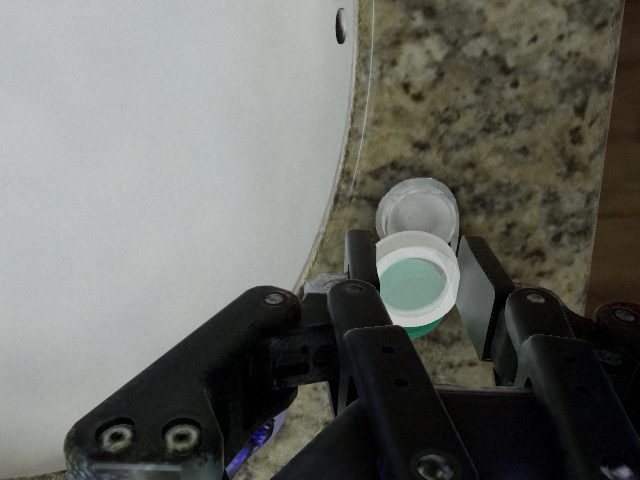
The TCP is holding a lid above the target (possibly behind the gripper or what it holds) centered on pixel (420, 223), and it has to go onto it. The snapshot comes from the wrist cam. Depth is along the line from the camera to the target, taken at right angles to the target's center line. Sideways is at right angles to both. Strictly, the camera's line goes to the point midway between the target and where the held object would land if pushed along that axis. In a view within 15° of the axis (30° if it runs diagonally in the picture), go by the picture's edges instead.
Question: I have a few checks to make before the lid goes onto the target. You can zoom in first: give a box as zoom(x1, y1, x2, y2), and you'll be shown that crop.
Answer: zoom(250, 80, 510, 340)
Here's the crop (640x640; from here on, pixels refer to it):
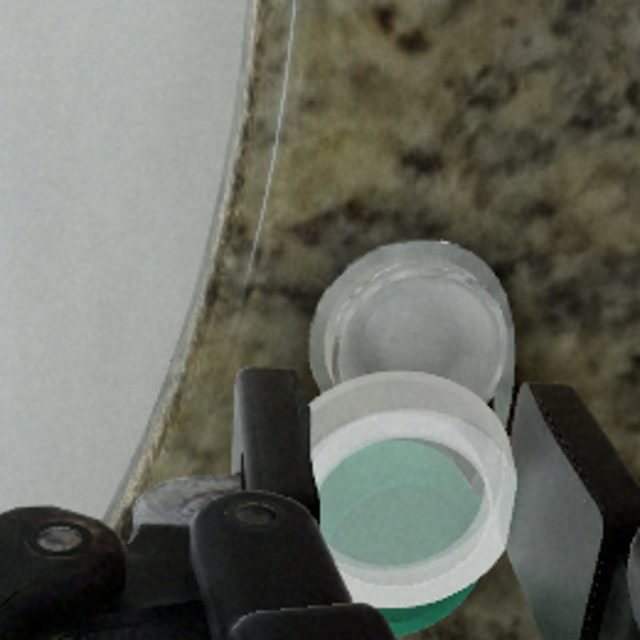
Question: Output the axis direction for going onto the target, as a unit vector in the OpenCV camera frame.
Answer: [-0.08, -0.38, 0.92]
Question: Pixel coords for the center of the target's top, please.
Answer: (420, 354)
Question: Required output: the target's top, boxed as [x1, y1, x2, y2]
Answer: [331, 267, 508, 436]
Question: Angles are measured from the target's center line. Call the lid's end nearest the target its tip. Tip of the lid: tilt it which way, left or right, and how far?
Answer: 7° to the left
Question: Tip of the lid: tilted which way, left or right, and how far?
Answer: 7° to the right
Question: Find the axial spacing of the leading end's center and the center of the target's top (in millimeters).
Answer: 28.7 mm
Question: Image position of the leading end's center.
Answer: (391, 477)
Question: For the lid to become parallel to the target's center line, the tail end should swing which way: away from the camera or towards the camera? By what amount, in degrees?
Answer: towards, 2°
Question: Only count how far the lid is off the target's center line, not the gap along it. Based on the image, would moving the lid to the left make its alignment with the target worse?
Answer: Yes
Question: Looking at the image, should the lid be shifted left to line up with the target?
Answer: No
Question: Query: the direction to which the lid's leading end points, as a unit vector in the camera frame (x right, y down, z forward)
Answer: [0.01, -0.46, 0.89]
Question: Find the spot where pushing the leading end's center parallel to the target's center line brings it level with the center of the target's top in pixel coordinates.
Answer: (347, 394)
